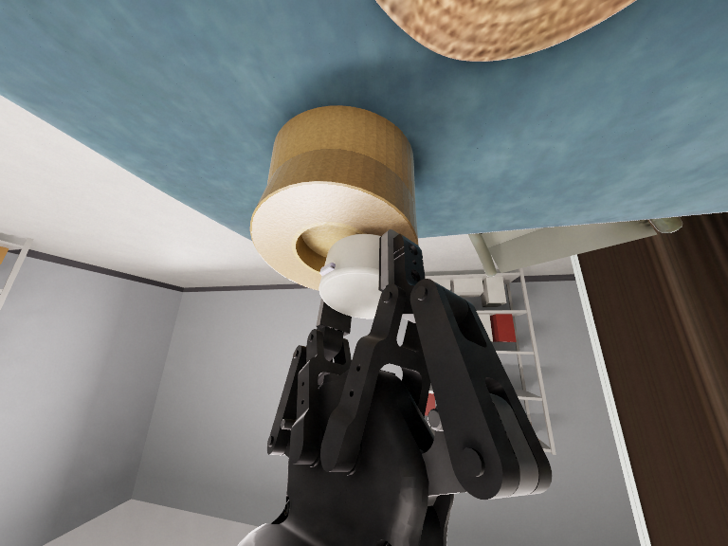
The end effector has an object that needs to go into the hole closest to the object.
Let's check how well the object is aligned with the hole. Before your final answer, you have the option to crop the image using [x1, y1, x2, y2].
[240, 100, 510, 370]
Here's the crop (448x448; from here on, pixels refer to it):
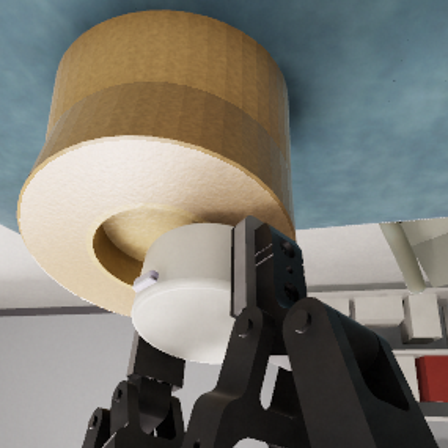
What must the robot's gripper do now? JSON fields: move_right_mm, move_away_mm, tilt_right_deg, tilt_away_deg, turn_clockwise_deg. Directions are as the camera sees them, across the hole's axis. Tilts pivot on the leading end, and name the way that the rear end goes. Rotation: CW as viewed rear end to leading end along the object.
{"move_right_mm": -22.9, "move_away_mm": 7.6, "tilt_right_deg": 2, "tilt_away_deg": 2, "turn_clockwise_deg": 0}
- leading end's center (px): (212, 272)
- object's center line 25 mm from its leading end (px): (206, 326)
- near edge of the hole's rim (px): (160, 209)
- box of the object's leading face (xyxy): [145, 222, 282, 311]
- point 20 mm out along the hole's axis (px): (151, 295)
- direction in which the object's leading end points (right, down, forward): [0.10, -0.79, 0.60]
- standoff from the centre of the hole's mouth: 10.6 mm
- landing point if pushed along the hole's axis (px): (214, 252)
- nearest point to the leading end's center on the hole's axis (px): (155, 276)
